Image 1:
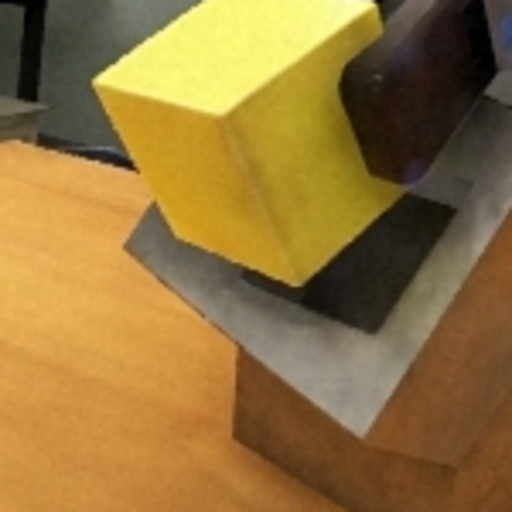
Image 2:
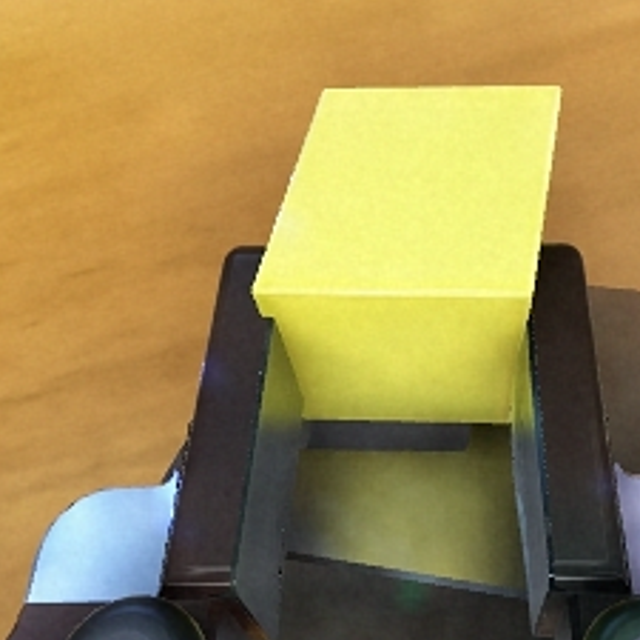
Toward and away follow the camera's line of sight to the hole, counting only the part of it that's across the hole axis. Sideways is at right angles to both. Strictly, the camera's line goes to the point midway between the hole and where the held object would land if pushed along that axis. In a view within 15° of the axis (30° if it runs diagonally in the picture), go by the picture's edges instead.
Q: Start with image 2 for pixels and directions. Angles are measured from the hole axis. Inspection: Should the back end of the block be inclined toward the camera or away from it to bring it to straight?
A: The back end should be inclined 23° away from the camera.
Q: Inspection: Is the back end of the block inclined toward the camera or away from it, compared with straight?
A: The back end is inclined 23° toward the camera.
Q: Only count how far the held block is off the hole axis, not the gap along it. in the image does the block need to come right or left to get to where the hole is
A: left
